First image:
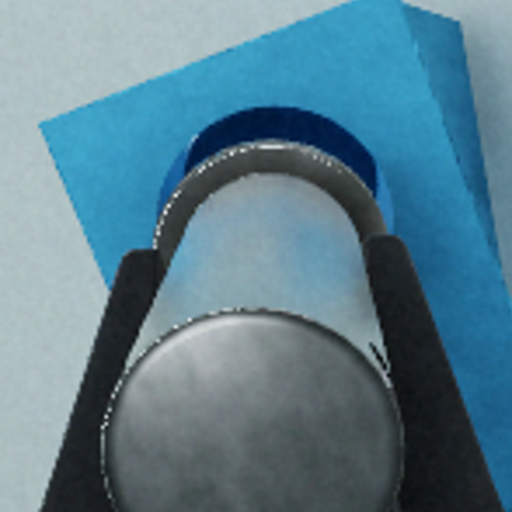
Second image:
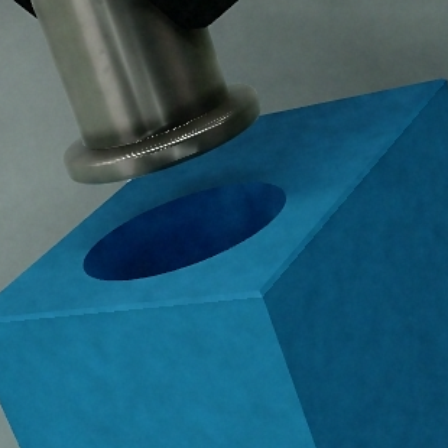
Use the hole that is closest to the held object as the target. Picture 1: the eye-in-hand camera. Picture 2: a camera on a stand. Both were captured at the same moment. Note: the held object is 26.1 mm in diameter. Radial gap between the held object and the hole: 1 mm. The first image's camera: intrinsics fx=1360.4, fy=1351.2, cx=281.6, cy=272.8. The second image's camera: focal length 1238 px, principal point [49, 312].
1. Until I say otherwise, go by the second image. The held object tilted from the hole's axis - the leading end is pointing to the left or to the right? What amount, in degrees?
1 degree left
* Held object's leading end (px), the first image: [271, 256]
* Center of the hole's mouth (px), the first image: [274, 224]
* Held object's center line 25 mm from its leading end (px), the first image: [266, 309]
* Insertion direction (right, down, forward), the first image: [0.02, -0.19, 0.98]
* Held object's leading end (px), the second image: [164, 144]
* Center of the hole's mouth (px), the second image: [182, 229]
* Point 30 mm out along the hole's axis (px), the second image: [102, 12]
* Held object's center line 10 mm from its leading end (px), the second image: [139, 71]
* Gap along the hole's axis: 11.3 mm
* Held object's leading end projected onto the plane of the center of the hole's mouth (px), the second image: [193, 223]
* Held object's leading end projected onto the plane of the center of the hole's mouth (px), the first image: [273, 239]
